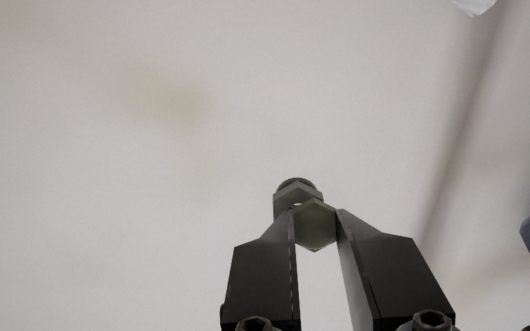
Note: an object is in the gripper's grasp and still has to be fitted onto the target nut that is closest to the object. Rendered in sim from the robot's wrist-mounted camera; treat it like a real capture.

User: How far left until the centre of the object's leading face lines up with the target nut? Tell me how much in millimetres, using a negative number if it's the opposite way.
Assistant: 3.7
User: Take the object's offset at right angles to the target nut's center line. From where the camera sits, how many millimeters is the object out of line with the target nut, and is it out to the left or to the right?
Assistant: 3.7 mm, to the right
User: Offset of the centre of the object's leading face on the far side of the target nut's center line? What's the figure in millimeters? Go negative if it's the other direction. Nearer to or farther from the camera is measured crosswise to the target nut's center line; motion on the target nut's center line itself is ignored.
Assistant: 1.5
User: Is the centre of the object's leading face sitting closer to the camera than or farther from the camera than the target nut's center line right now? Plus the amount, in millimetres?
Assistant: 1.5 mm farther
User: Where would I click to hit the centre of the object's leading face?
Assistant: (313, 221)
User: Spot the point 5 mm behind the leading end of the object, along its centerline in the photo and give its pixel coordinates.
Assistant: (314, 229)
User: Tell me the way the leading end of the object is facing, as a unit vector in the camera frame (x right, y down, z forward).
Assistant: [0.02, -0.35, 0.94]
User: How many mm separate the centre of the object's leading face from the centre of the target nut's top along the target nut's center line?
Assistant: 1.9 mm
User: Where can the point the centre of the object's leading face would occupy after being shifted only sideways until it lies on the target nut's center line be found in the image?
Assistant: (299, 218)
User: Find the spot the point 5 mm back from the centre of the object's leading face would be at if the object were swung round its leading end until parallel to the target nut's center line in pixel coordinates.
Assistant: (314, 229)
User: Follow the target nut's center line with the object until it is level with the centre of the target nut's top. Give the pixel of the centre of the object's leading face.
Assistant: (312, 218)
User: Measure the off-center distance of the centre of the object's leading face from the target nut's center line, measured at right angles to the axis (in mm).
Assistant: 4.0
